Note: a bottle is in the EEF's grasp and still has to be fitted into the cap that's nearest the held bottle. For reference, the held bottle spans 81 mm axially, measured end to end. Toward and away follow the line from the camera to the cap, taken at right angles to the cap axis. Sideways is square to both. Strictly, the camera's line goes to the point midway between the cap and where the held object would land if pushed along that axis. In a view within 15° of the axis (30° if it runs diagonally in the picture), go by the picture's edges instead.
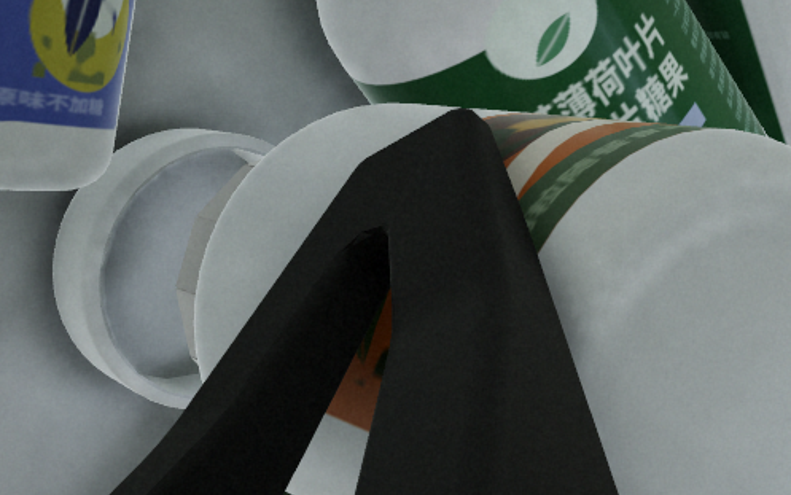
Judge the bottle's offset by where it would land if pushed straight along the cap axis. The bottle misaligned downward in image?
No
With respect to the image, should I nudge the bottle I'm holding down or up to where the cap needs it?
down
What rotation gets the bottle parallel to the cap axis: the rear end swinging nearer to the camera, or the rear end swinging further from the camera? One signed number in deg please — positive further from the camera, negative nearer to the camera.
1
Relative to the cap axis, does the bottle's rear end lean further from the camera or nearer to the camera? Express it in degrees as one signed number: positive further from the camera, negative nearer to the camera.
-1
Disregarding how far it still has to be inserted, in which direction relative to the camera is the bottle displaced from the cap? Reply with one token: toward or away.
toward
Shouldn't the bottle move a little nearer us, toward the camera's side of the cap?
No
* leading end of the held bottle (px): (300, 279)
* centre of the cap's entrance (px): (220, 272)
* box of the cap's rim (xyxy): [101, 148, 329, 396]
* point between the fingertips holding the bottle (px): (583, 278)
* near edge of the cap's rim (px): (109, 235)
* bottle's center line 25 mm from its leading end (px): (403, 309)
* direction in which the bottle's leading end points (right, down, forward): [-0.58, -0.01, 0.81]
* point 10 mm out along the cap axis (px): (252, 283)
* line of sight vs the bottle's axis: 29°
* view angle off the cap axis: 28°
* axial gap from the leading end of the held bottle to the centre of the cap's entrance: 26.8 mm
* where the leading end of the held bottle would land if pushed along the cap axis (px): (209, 250)
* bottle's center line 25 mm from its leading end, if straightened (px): (406, 313)
